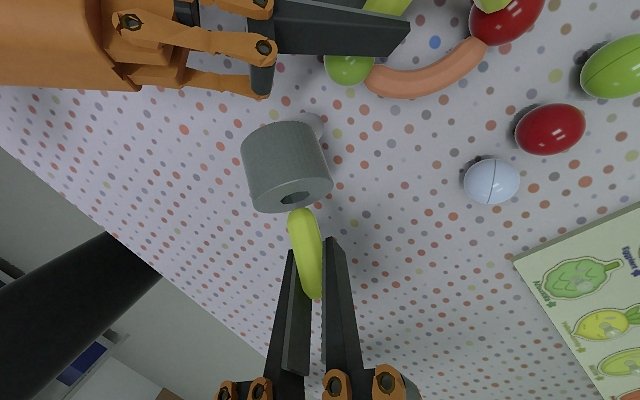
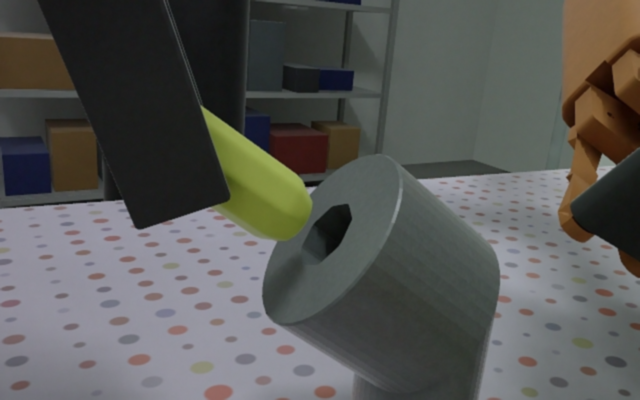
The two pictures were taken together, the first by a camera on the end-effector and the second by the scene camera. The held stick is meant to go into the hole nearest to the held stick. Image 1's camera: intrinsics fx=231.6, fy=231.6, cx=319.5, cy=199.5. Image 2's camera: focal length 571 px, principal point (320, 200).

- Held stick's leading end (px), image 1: (298, 210)
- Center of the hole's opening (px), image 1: (295, 197)
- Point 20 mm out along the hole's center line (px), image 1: (304, 227)
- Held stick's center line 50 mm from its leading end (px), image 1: (319, 290)
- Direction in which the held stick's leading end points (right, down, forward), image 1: [-0.27, -0.93, 0.24]
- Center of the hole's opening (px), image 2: (325, 234)
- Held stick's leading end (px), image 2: (298, 221)
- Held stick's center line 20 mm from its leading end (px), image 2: (236, 178)
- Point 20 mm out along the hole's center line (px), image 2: (267, 191)
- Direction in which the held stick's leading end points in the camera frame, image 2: [0.76, 0.54, 0.34]
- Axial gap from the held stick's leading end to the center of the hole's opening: 0.0079 m
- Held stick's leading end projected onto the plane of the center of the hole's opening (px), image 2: (320, 237)
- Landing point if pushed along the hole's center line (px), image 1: (295, 198)

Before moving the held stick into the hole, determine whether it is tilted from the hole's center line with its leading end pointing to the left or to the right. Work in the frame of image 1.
Right

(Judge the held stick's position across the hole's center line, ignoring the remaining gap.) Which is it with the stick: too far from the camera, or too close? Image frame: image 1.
Too far from the camera, 1.8 mm.

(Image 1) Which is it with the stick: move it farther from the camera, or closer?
Move it closer to the camera, 1.8 mm.

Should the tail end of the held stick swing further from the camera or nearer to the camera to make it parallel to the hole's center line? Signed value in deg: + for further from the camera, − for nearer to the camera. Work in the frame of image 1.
-3.4

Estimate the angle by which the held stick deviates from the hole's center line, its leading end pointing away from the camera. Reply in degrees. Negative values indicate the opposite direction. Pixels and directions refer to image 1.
-3.4

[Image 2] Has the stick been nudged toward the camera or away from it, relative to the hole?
Away from it
